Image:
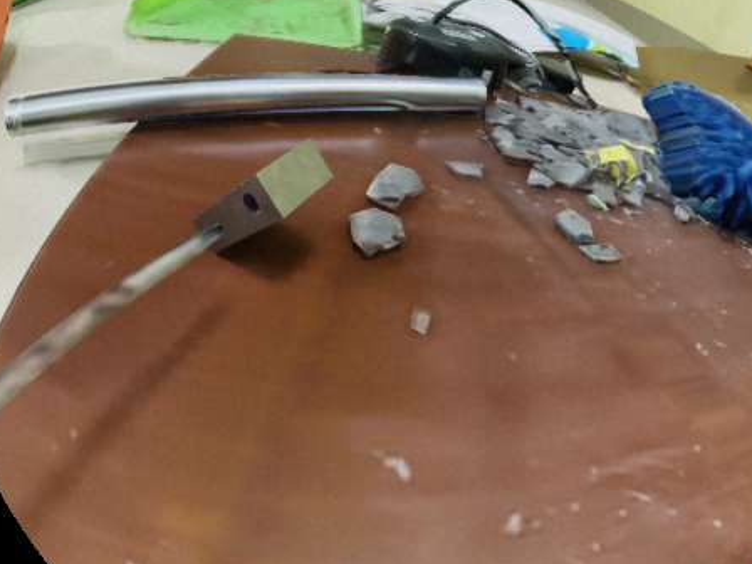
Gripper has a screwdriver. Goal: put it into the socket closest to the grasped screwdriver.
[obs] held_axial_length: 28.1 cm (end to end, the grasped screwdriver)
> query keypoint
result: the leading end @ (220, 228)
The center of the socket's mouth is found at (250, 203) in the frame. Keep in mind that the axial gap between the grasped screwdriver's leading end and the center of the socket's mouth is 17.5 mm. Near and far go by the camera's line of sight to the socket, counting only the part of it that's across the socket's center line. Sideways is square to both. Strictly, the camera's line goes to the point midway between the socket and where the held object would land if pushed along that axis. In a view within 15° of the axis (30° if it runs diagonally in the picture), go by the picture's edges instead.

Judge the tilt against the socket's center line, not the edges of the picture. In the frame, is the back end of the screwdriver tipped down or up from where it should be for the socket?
up

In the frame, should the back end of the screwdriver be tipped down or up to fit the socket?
down

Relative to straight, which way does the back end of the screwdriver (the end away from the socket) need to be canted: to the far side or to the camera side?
Far side

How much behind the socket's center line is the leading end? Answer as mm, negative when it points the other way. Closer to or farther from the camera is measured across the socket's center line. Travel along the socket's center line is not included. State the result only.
-4

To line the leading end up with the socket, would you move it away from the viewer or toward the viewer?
Away
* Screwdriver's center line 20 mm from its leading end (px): (173, 261)
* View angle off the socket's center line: 56°
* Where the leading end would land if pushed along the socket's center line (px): (256, 200)
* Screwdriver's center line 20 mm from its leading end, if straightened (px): (175, 267)
